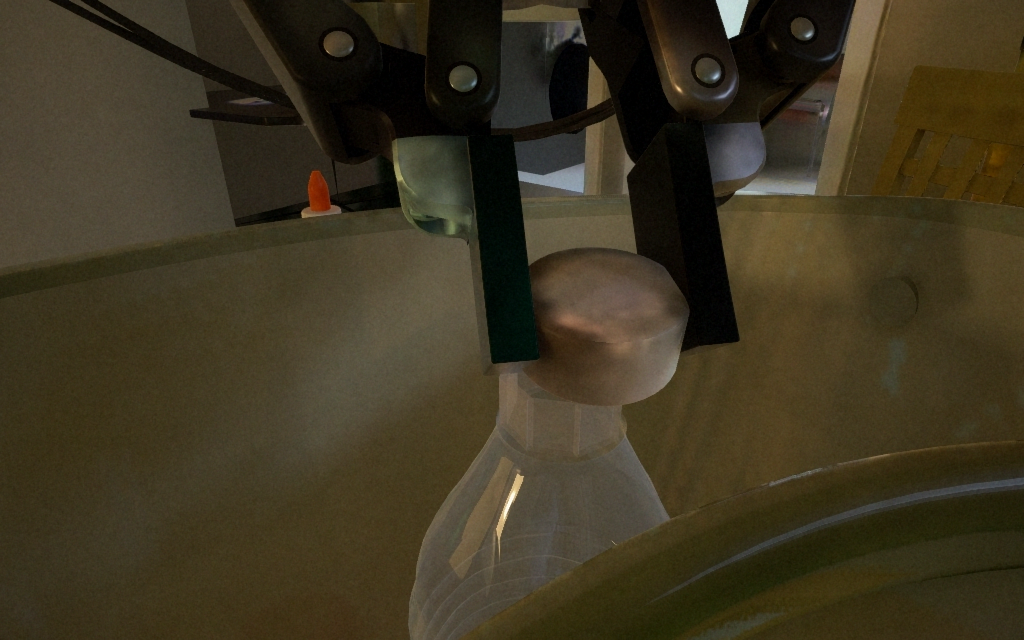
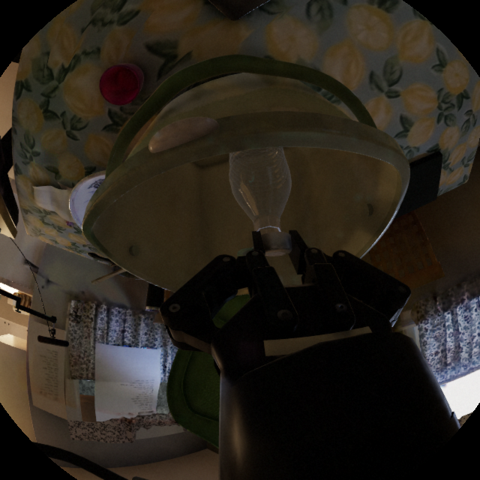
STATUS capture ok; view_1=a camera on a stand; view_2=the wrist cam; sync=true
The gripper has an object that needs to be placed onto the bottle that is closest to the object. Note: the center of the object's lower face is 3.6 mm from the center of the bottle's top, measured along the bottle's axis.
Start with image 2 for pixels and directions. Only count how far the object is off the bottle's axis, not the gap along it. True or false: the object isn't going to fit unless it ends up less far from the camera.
True
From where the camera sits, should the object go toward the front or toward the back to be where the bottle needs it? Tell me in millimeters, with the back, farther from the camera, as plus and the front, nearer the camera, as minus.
-1.6 mm
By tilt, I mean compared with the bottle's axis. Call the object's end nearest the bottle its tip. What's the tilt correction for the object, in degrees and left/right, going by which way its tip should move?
3.0° left
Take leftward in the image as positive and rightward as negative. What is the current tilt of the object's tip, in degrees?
-3.0°
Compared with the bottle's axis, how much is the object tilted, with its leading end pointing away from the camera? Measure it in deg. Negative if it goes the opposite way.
-9.8
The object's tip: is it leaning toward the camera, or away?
toward
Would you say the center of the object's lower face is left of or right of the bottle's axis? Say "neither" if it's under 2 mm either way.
right
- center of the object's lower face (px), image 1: (594, 352)
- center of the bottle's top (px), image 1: (563, 371)
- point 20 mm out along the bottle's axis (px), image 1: (567, 267)
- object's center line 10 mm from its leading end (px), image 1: (599, 306)
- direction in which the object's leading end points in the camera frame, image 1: [0.00, 0.80, 0.60]
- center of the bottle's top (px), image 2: (268, 233)
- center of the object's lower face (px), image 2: (274, 236)
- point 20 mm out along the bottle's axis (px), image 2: (270, 254)
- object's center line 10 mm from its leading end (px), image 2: (275, 248)
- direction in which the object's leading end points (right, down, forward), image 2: [-0.02, -0.95, 0.30]
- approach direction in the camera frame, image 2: [-0.04, -0.88, 0.47]
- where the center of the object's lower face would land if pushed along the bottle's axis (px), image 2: (274, 233)
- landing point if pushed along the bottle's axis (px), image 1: (592, 370)
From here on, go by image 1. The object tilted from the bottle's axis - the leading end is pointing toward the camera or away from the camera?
away
